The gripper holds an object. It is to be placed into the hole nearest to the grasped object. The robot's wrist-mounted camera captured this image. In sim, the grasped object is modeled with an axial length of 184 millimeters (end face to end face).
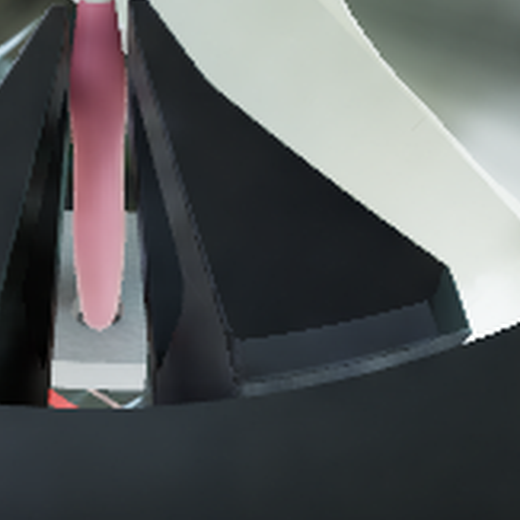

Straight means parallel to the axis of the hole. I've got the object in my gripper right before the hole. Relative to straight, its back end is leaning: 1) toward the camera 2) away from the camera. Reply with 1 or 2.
2

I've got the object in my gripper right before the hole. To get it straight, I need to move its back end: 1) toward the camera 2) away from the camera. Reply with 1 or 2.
1

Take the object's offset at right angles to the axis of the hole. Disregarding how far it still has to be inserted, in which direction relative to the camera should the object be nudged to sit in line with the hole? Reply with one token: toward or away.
away

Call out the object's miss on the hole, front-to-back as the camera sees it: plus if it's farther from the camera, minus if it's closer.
-7.0 mm
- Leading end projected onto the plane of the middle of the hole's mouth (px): [99, 328]
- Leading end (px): [99, 326]
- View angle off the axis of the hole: 29 deg
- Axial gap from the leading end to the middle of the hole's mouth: 1.4 mm
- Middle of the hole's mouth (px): [98, 308]

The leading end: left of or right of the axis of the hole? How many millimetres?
Right, 0.3 mm
